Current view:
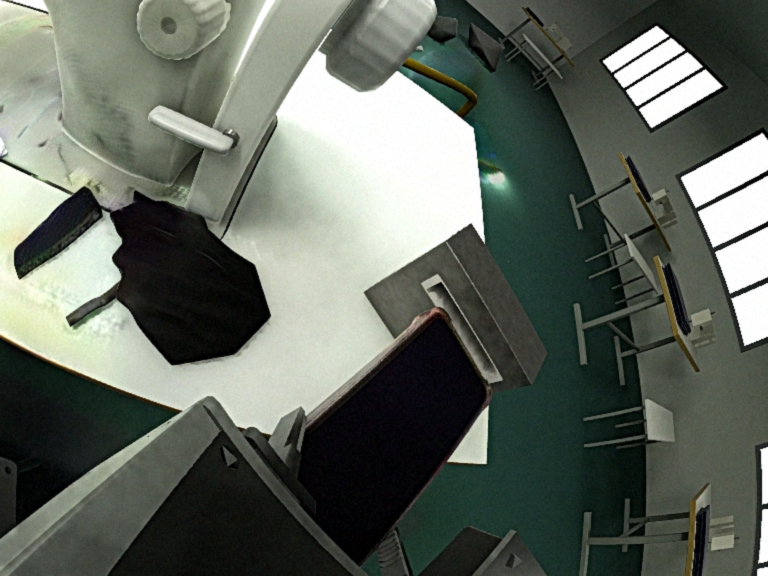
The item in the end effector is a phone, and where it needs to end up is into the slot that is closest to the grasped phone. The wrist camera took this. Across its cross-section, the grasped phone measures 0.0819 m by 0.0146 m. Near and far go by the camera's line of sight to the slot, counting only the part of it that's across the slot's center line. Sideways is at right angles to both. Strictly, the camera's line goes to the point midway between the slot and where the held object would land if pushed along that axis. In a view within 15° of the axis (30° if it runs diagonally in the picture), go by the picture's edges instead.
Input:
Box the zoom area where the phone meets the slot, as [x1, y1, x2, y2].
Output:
[210, 196, 590, 576]
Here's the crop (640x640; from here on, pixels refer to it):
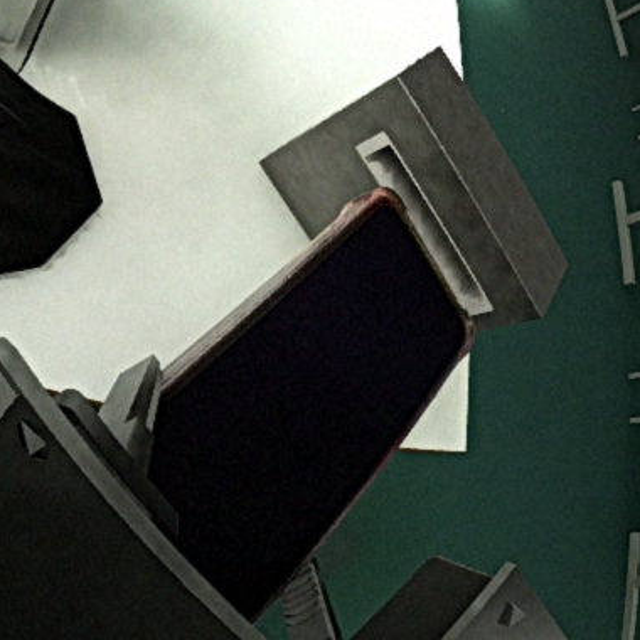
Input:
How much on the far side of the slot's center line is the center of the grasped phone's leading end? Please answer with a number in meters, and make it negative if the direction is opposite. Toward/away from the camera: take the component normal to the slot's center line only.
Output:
0.0020
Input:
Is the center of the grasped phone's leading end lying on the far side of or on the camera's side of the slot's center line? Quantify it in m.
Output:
Far side, 0.0020 m
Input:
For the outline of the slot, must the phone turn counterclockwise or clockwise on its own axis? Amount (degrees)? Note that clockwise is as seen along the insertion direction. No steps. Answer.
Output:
Counterclockwise, 1°
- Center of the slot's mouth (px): x=426, y=230
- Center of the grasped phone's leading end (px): x=425, y=262
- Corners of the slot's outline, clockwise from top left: x=364, y=157, x=389, y=143, x=486, y=300, x=458, y=307
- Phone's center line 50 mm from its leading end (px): x=364, y=334
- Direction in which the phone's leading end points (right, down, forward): [0.60, -0.42, 0.67]
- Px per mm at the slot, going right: 2.2
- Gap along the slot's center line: 0.0138 m
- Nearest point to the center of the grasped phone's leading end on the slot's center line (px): x=412, y=246
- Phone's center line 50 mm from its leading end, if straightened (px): x=364, y=334
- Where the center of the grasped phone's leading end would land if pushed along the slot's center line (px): x=439, y=245
